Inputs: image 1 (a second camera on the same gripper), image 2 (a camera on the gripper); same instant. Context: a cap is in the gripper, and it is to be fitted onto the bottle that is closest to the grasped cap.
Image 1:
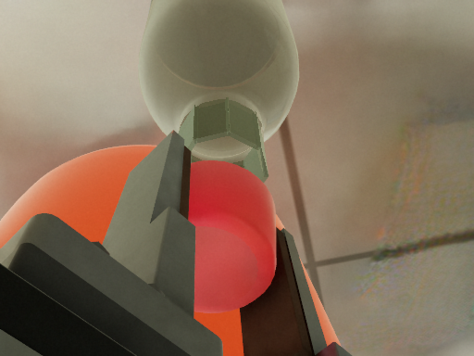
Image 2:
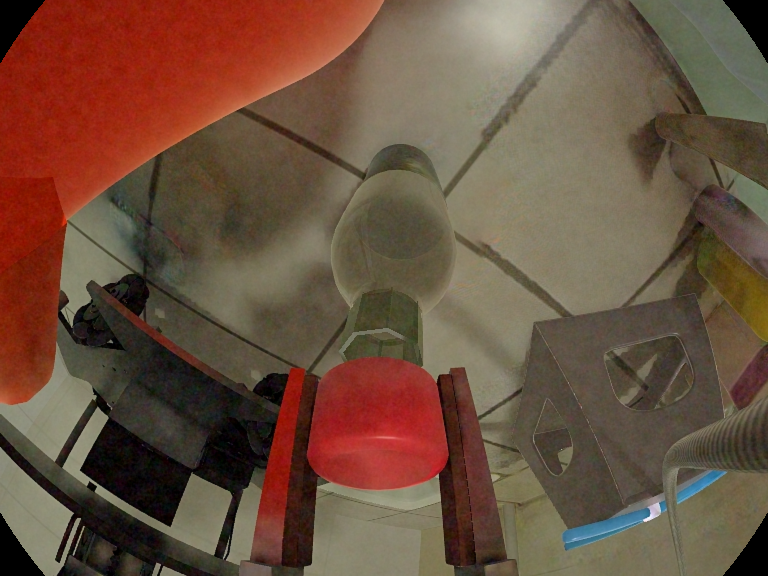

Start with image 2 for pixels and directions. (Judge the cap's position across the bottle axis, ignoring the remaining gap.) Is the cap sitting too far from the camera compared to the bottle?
No
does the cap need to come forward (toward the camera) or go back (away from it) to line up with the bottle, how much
back, 3 mm
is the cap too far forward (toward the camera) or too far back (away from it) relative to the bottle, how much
too far forward, 3 mm
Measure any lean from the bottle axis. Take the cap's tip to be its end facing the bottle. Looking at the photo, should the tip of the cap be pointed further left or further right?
It should be pointed further right.
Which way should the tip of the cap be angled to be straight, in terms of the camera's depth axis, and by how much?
Toward the camera, 2°
